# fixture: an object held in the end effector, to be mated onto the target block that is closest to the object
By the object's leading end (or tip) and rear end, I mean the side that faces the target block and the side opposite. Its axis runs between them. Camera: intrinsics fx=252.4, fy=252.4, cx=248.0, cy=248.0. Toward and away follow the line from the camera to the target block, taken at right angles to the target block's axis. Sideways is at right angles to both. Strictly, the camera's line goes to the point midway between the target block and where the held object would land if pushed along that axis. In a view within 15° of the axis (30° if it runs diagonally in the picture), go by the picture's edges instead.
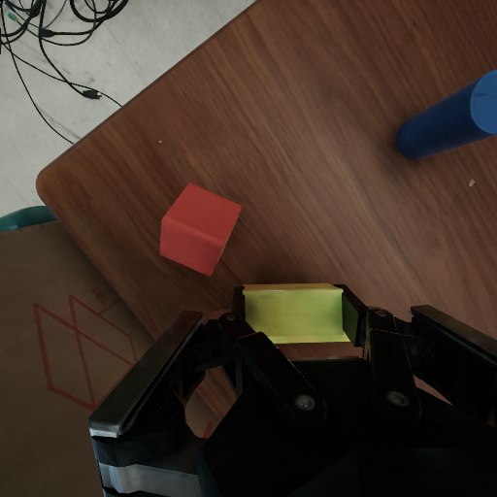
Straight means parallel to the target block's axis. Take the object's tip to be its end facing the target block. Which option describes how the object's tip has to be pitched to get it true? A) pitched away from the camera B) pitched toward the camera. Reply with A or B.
B

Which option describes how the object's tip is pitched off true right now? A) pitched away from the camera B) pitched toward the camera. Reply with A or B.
A

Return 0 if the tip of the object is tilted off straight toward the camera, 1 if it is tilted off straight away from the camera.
1

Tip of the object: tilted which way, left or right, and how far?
3° to the left

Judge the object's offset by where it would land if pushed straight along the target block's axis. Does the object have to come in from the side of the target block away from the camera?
No

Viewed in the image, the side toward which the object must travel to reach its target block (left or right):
Right

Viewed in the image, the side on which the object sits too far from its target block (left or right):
Left

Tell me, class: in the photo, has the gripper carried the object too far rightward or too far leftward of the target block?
It has carried it too far leftward.
